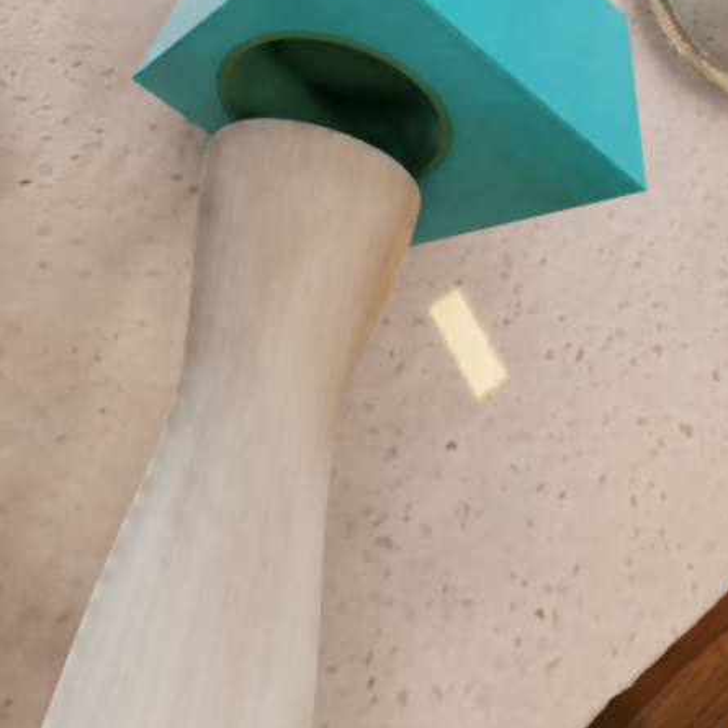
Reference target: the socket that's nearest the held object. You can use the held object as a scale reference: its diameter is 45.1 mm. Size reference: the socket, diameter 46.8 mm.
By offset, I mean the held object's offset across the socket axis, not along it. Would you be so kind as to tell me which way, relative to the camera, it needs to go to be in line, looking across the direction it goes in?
Toward the camera
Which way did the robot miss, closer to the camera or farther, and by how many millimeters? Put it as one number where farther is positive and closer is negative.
+8.3 mm
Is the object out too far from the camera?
Yes
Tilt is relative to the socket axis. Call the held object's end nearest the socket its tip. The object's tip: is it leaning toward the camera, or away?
toward
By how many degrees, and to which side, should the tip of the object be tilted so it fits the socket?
3° to the right
